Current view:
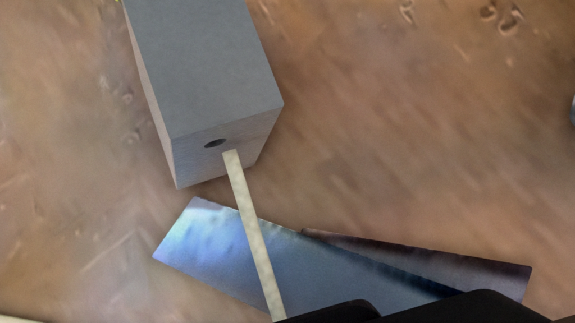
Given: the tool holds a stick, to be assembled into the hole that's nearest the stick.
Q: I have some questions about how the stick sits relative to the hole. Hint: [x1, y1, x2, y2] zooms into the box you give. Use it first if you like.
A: [190, 110, 320, 240]
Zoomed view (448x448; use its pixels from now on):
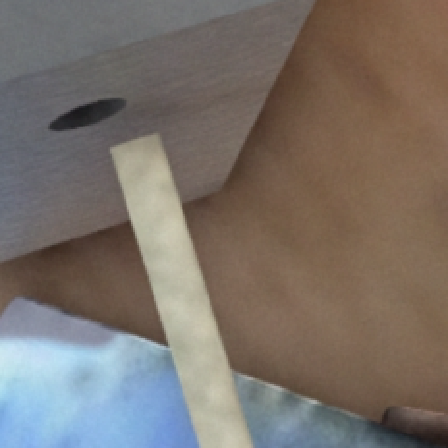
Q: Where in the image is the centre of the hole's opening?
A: [88, 114]
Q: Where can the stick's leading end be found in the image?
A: [134, 141]
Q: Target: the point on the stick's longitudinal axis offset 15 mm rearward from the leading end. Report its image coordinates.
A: [181, 296]
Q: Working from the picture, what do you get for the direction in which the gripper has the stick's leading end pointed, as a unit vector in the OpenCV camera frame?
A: [-0.29, -0.96, 0.00]
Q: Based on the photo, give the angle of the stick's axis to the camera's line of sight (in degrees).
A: 87
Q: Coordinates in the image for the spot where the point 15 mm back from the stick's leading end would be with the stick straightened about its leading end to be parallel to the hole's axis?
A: [188, 292]
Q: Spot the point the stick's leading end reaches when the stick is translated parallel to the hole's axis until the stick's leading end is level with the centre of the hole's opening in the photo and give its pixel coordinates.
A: [125, 117]
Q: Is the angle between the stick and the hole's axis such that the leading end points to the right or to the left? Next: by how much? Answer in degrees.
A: 3° right
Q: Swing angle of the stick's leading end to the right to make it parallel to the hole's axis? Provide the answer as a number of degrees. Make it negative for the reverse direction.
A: -3
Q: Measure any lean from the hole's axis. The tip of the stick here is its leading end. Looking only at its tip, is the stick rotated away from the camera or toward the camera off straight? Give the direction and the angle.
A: Toward the camera, 10°
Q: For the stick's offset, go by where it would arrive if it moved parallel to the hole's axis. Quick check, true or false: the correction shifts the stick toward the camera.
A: True
